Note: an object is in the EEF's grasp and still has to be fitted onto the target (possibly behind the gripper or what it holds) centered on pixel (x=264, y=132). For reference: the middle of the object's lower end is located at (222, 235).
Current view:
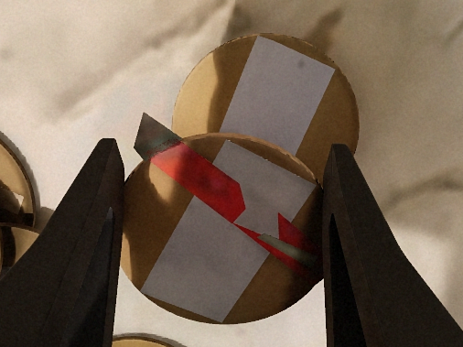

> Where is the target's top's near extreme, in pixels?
(266, 33)
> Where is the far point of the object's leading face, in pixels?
(224, 320)
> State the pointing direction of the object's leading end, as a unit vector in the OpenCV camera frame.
[0.03, -0.51, 0.86]
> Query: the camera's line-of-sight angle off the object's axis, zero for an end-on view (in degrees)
32
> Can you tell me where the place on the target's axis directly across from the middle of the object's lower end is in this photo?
(269, 167)
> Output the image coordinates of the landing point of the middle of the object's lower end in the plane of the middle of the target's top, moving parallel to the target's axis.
(226, 189)
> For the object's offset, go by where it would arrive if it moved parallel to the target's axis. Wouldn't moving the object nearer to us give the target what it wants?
Yes
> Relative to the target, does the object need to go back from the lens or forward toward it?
Forward toward the lens, 18.0 mm.
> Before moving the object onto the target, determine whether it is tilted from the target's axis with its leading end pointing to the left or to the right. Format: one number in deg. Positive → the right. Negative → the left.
0
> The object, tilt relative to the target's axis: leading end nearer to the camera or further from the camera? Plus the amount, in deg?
8° nearer
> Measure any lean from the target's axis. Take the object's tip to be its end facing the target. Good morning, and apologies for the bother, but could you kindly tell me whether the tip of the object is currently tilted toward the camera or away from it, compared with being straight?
Toward
